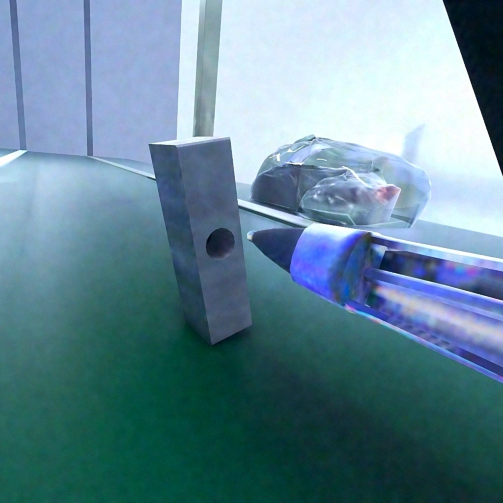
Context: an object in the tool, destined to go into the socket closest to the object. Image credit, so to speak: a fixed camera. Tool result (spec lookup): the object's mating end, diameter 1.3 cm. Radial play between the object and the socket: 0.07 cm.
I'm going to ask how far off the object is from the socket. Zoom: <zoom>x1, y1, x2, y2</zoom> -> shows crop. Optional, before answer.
<zoom>200, 130, 390, 320</zoom>
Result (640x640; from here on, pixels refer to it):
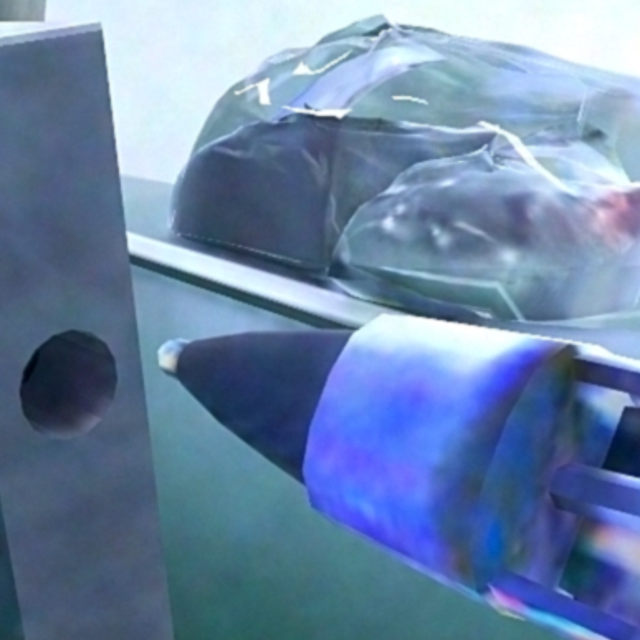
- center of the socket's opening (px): (69, 385)
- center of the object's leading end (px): (165, 354)
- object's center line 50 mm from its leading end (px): (547, 480)
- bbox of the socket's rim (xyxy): [19, 329, 117, 439]
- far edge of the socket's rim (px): (112, 402)
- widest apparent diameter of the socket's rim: 113 px
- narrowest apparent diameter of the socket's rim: 92 px
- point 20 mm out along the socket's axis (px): (160, 428)
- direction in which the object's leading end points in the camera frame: [-0.61, -0.23, 0.76]
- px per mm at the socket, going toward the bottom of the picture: 7.8

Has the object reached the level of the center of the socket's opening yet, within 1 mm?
no
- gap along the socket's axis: 20.3 mm
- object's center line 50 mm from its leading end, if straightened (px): (534, 495)
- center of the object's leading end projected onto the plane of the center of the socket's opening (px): (72, 318)
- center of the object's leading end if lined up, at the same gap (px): (161, 428)

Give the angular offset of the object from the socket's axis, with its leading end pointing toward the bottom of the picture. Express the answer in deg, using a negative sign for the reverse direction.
+2

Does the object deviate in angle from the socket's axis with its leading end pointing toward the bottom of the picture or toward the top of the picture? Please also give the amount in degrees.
down, 2°

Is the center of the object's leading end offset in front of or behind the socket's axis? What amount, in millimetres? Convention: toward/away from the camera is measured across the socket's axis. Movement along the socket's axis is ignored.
in front, 3.6 mm

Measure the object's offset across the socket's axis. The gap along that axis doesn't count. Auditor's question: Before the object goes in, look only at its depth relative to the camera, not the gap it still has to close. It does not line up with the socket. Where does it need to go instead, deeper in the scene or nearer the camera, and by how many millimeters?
Deeper in the scene, 3.6 mm

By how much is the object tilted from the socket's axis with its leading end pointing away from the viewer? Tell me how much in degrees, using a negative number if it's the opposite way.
-1
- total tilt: 2°
